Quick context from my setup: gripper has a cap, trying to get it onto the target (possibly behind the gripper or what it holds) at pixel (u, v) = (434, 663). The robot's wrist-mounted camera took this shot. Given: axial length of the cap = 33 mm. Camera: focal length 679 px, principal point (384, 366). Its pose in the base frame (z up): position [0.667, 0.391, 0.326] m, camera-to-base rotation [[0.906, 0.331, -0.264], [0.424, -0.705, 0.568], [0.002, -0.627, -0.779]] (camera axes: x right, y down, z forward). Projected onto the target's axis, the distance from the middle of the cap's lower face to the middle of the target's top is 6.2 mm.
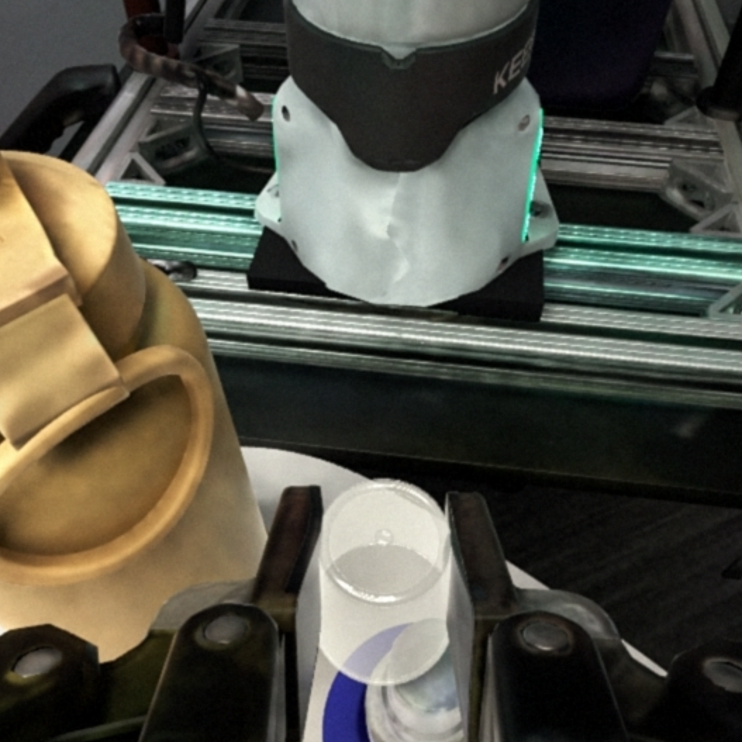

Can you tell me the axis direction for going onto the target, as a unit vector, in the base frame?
[0.00, 0.00, -1.00]

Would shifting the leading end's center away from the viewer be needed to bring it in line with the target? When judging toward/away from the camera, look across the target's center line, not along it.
no

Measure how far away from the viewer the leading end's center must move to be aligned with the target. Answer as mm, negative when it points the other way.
-6.9

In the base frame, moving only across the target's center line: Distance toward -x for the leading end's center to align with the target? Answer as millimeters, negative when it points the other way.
-12.4

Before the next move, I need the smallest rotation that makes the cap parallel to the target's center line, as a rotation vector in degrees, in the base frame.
[-1, -1, 0]

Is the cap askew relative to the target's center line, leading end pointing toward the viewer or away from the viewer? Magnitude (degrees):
away, 1 deg

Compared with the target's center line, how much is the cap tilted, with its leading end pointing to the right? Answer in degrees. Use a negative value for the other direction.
0

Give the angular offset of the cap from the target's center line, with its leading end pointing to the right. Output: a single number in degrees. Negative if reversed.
0

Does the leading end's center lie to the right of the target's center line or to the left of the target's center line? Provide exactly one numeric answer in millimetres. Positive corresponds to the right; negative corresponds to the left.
-10.8

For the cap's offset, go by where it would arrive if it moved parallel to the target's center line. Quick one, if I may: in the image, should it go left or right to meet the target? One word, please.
right

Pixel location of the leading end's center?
(383, 609)

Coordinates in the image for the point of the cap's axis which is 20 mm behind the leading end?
(383, 569)

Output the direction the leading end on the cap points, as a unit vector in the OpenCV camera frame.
[-0.01, 0.62, 0.79]

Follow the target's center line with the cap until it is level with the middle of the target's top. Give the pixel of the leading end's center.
(383, 620)

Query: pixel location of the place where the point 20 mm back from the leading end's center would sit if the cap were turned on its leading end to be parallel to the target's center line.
(383, 568)
